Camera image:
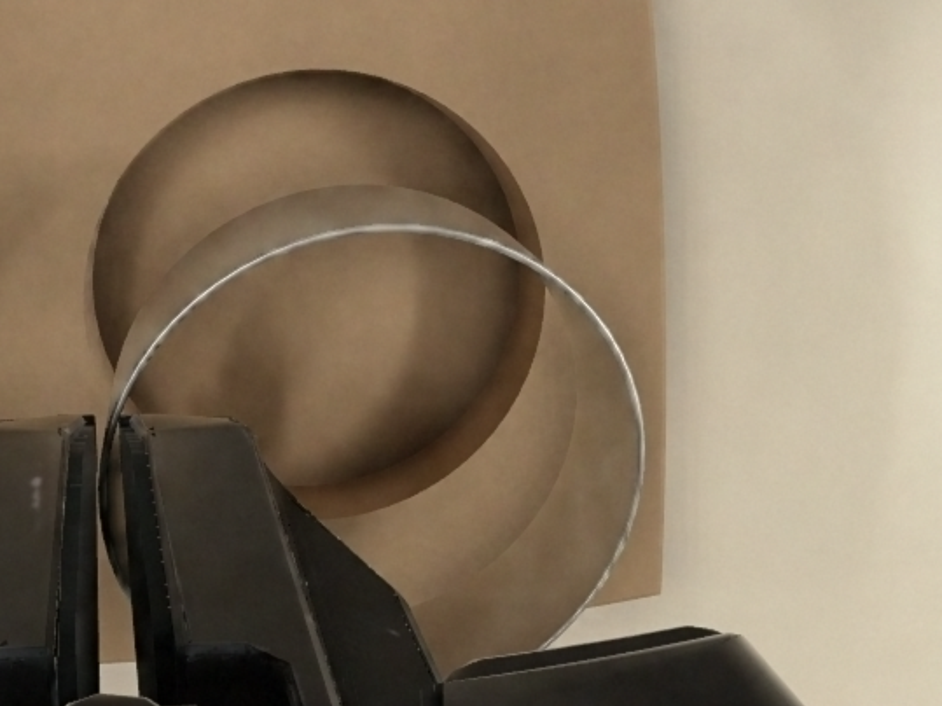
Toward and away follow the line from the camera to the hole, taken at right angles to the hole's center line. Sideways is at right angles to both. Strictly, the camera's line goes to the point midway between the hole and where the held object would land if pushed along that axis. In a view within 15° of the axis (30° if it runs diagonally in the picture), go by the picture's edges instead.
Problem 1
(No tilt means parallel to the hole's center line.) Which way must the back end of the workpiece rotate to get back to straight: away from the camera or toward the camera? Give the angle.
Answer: Toward the camera, 3°
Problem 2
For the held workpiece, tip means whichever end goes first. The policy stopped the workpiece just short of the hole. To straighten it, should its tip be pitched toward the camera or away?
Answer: Its tip should be pitched away from the camera.
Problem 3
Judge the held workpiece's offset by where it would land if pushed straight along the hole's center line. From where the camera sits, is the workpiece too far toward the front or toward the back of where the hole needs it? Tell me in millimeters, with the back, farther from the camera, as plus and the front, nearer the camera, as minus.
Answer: +9.0 mm
